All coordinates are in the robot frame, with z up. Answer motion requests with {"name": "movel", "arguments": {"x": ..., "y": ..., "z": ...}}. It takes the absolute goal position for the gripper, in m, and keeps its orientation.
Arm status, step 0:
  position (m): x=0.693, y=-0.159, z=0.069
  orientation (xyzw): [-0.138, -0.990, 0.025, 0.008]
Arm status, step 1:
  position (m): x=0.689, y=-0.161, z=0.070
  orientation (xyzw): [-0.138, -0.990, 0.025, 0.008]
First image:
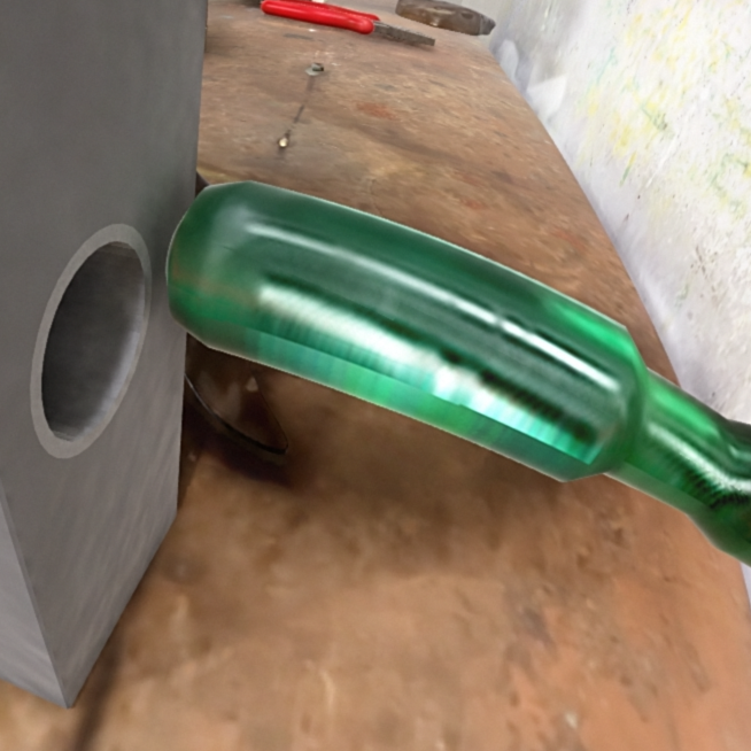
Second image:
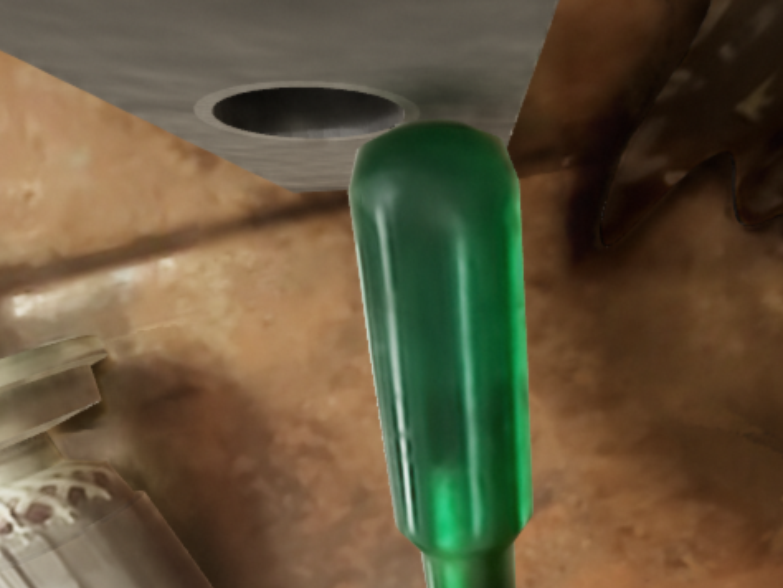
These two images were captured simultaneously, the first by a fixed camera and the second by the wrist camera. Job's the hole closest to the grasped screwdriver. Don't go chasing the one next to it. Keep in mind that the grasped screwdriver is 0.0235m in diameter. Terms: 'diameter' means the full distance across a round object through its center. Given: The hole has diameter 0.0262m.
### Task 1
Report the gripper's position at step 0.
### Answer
x=0.693, y=-0.159, z=0.069
